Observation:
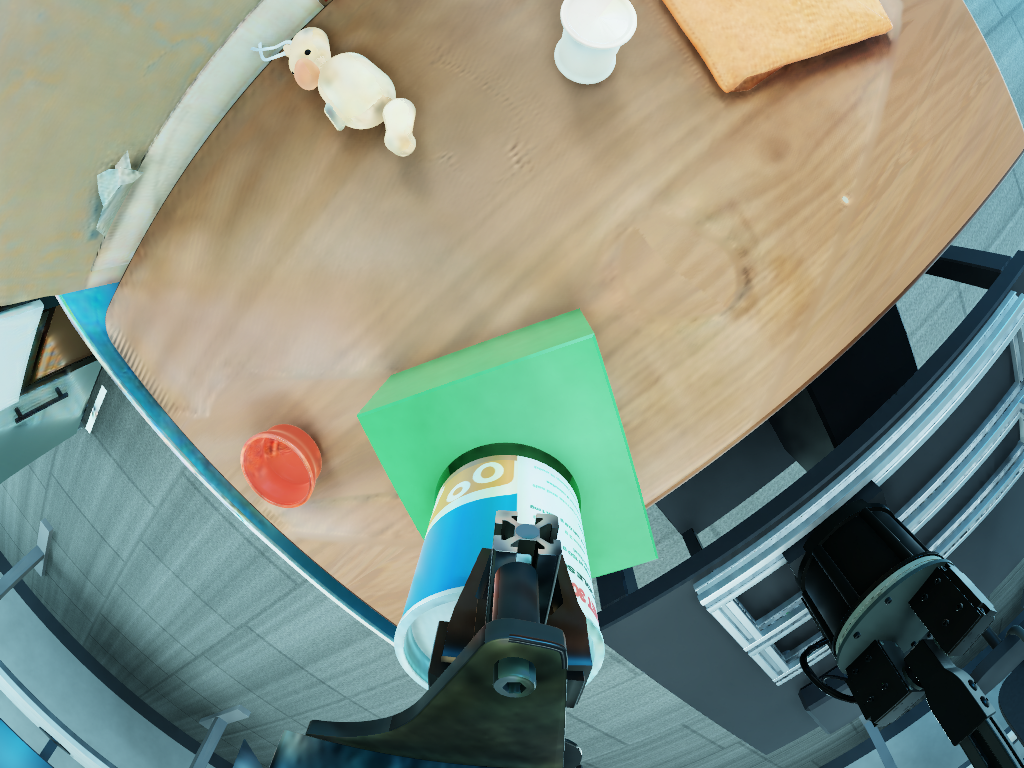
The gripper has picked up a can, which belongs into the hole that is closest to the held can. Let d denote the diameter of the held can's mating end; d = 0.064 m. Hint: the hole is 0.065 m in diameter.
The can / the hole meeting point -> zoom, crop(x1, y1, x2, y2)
crop(380, 350, 660, 630)
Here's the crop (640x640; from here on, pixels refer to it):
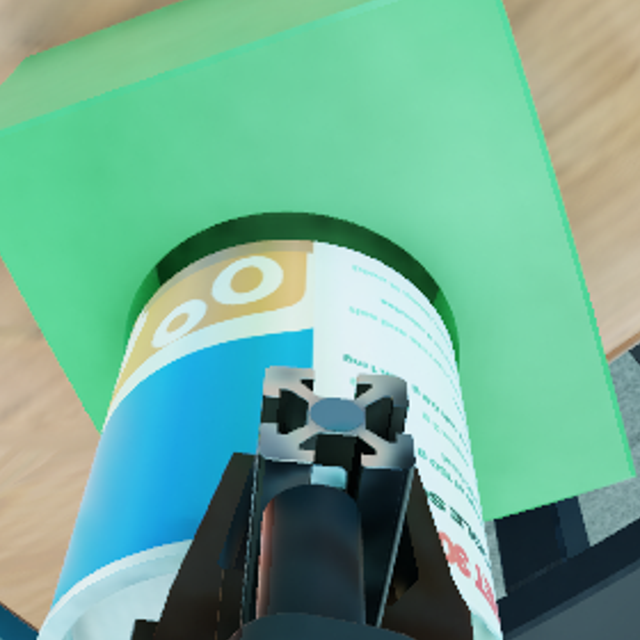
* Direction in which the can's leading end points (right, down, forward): [0.02, -0.33, 0.94]
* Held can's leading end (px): (290, 382)
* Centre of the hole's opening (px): (290, 361)
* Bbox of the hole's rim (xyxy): [125, 211, 459, 485]
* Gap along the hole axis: 1 mm

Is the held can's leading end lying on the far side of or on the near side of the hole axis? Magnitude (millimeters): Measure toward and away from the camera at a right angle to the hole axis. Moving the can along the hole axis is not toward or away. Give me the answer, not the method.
Far side, 4 mm

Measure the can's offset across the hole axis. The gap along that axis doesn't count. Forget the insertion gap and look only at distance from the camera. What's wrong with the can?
Too far from the camera.
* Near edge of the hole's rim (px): (302, 212)

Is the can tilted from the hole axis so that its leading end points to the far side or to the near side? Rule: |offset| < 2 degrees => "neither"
neither
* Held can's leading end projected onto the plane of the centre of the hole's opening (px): (290, 378)

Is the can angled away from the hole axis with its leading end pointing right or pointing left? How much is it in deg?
Left, 1 degree
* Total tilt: 1 degree
